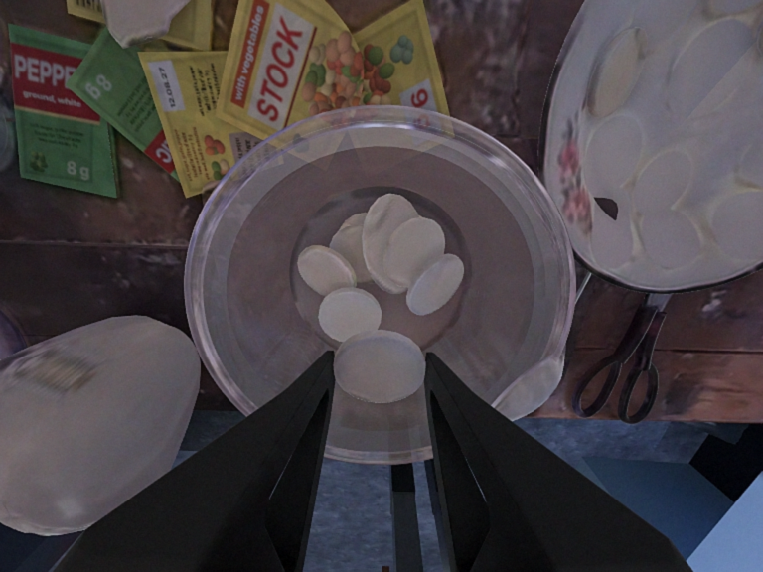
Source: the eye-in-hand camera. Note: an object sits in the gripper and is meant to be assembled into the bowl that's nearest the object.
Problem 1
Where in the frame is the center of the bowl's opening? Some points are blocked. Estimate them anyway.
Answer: [381, 329]
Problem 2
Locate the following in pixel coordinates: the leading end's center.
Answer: [379, 364]
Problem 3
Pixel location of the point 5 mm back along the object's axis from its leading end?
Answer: [379, 373]
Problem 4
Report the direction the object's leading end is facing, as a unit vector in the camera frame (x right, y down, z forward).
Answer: [-0.02, -0.51, 0.86]
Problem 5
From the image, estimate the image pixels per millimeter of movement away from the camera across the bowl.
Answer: 1.9
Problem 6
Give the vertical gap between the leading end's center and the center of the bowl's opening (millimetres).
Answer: 12.4 mm
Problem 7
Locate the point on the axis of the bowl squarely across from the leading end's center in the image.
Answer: [381, 343]
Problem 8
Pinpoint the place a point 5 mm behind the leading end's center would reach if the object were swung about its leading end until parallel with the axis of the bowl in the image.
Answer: [379, 371]
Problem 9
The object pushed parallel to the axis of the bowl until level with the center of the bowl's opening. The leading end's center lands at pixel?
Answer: [379, 348]
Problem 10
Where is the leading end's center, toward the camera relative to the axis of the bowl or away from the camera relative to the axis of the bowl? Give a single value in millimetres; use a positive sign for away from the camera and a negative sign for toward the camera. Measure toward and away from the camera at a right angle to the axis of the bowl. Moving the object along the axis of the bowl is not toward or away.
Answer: +10.4
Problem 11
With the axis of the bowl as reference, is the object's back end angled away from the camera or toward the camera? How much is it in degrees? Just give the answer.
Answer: Away, 11 deg
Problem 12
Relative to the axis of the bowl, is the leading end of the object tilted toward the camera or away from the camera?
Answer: Toward
